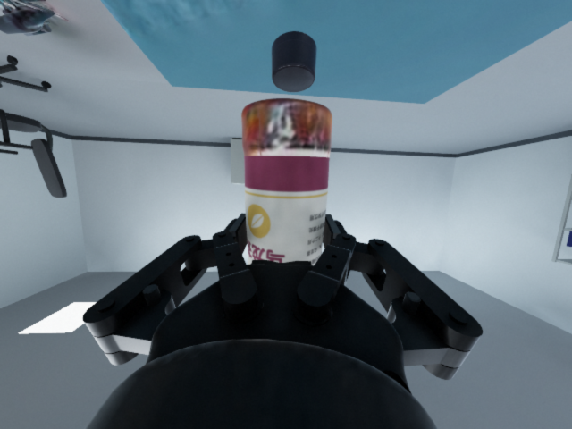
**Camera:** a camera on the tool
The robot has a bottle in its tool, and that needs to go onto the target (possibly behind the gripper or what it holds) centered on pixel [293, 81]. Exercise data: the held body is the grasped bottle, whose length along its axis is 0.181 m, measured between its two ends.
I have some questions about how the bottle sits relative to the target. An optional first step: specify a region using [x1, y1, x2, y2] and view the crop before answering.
[130, 60, 430, 360]
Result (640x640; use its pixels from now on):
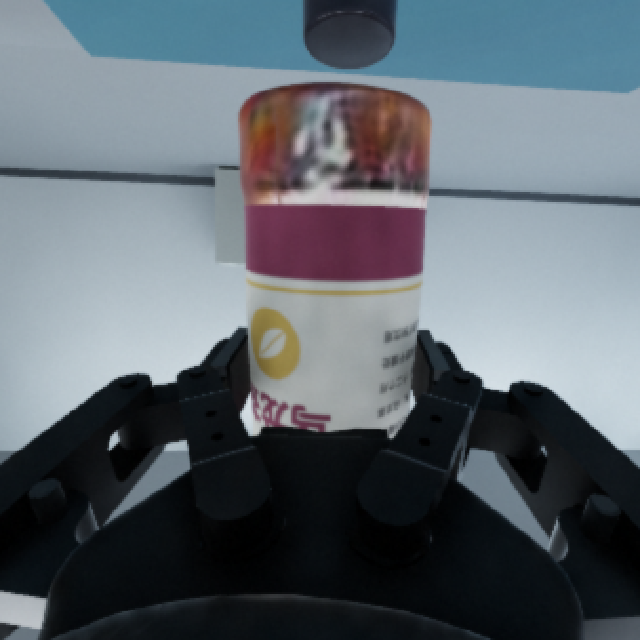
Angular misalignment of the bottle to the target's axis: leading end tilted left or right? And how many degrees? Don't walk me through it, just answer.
1° left
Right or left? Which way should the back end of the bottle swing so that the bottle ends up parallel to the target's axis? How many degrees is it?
1° left
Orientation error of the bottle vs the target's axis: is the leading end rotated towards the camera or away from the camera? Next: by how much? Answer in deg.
10° towards
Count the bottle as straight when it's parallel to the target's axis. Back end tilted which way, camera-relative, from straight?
Away from the camera.
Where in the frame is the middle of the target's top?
(348, 45)
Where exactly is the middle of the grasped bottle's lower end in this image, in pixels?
(335, 108)
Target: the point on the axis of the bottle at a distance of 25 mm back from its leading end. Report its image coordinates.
(333, 189)
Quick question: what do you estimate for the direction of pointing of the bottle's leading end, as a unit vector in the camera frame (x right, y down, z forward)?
[0.02, -0.96, -0.29]
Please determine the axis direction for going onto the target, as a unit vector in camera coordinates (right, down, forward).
[0.03, -0.99, -0.13]
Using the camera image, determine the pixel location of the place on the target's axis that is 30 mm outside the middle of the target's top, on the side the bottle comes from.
(345, 141)
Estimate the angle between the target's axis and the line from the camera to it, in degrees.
59
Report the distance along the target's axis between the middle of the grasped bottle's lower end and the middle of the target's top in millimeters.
20 mm
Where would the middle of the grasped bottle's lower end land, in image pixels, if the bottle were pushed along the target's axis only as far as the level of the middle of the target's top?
(336, 41)
